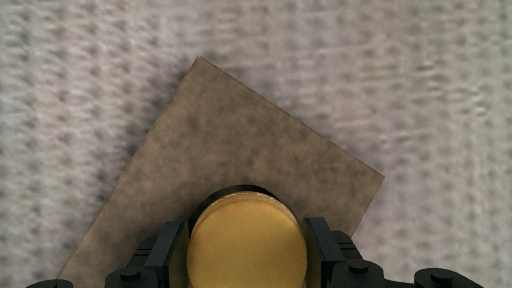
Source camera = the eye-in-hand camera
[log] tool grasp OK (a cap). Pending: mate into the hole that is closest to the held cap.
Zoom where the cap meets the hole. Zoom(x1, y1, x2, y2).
zoom(150, 48, 390, 288)
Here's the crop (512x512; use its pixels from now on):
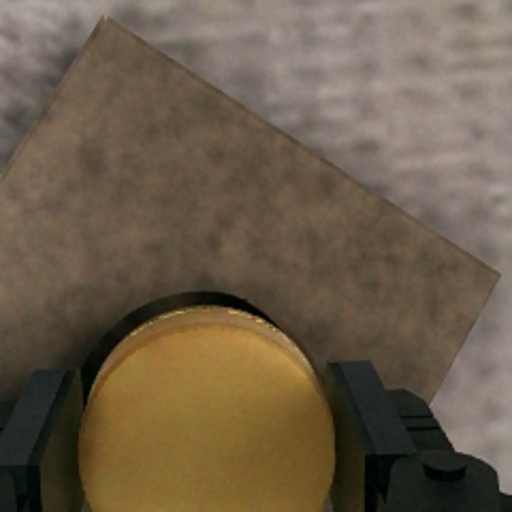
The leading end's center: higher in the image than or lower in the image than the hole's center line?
Higher
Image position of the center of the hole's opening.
(200, 424)
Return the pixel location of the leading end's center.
(206, 424)
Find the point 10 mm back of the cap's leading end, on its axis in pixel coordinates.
(207, 440)
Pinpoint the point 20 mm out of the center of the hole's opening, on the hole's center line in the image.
(225, 449)
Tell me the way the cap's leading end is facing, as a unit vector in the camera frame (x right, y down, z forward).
[-0.04, -0.03, 1.00]
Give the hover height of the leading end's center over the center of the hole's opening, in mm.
4.3
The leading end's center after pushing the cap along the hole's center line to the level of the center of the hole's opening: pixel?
(201, 419)
